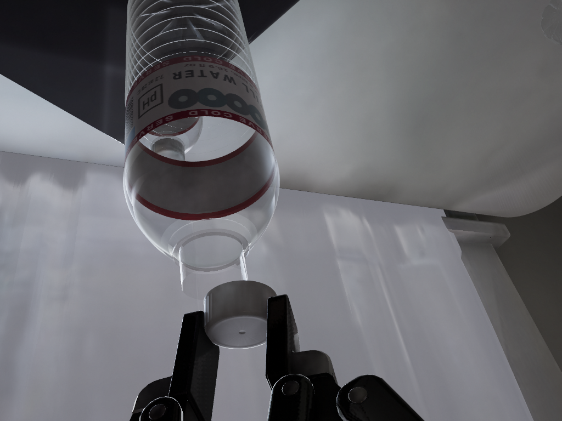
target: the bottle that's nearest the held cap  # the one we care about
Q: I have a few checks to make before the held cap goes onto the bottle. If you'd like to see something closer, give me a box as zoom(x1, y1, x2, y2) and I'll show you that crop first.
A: zoom(70, 140, 310, 380)
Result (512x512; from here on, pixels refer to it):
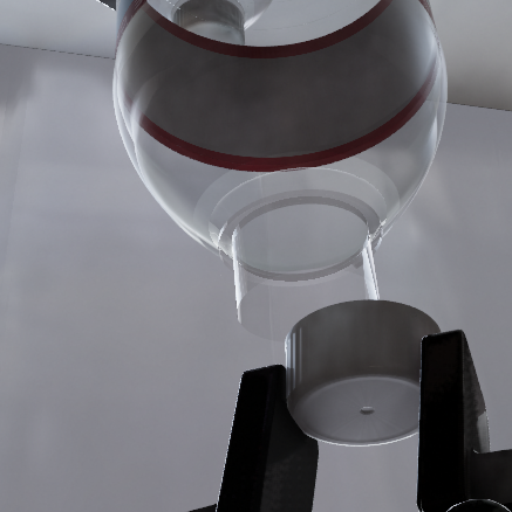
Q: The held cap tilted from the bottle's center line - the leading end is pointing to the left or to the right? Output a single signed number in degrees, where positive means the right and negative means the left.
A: 5
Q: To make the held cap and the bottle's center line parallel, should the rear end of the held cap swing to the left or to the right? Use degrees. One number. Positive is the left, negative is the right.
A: -5
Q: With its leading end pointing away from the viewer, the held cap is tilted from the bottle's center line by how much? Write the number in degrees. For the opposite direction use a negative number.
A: 4
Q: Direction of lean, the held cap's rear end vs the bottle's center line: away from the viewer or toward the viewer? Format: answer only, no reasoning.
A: Toward
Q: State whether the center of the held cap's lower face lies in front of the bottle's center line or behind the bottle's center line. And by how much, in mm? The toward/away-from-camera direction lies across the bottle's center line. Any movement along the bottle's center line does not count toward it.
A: Behind, 10 mm
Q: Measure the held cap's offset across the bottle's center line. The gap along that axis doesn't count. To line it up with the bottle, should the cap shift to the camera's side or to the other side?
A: the camera's side
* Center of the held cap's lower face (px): [364, 344]
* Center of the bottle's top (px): [301, 245]
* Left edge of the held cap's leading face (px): [285, 350]
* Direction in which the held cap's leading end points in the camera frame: [-0.10, -0.73, 0.67]
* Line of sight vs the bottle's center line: 56°
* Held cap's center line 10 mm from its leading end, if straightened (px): [371, 396]
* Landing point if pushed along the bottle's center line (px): [353, 270]
